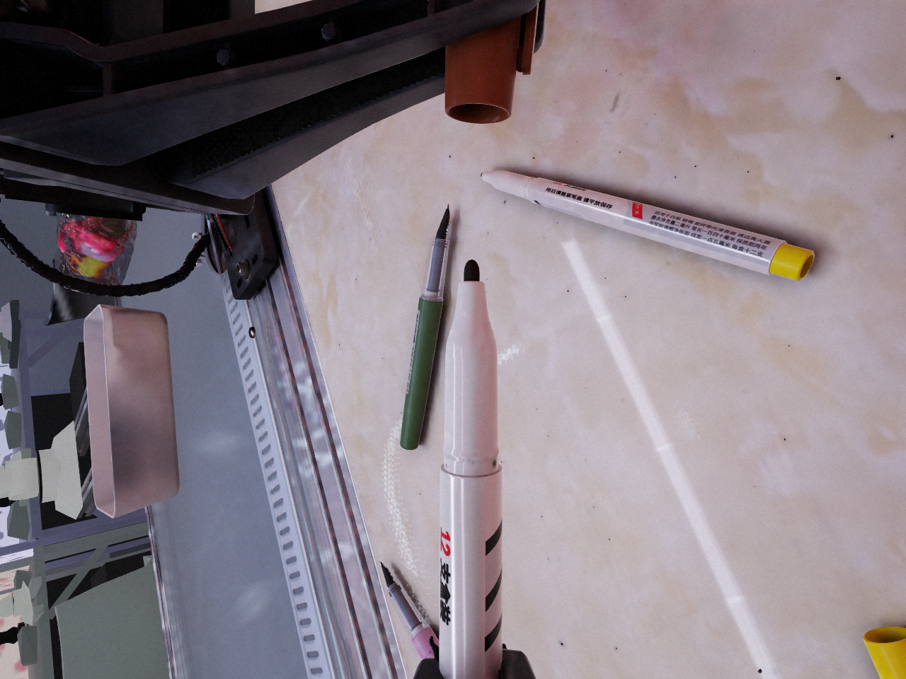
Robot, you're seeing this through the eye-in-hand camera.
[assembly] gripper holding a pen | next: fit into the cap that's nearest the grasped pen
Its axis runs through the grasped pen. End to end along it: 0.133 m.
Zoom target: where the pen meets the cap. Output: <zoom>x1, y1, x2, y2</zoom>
<zoom>120, 0, 670, 550</zoom>
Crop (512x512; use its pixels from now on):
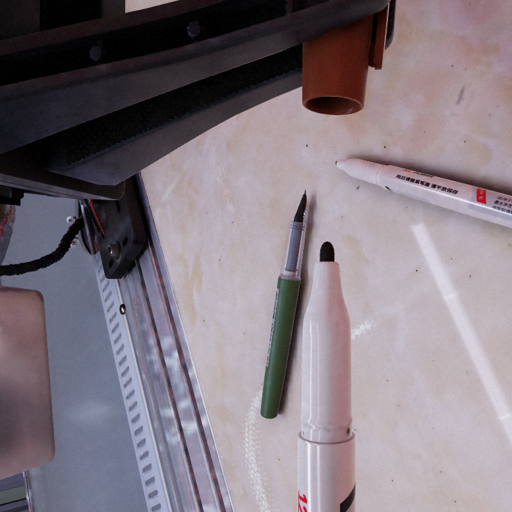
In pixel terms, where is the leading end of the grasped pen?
[327, 241]
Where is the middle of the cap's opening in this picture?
[333, 106]
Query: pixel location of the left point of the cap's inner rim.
[305, 104]
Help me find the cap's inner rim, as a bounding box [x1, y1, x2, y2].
[306, 96, 360, 114]
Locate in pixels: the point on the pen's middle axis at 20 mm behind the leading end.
[326, 360]
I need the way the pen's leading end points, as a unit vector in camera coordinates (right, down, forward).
[0.00, -1.00, -0.08]
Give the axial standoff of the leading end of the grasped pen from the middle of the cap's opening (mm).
23.3 mm
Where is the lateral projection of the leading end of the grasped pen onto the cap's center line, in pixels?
[325, 242]
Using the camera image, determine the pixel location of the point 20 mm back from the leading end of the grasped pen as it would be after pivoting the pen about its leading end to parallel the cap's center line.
[320, 359]
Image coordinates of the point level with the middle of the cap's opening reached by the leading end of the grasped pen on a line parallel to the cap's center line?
[335, 95]
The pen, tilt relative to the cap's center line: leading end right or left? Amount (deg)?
left, 3°
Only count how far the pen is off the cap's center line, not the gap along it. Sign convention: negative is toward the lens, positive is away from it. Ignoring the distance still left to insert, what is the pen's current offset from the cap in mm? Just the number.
-5.3
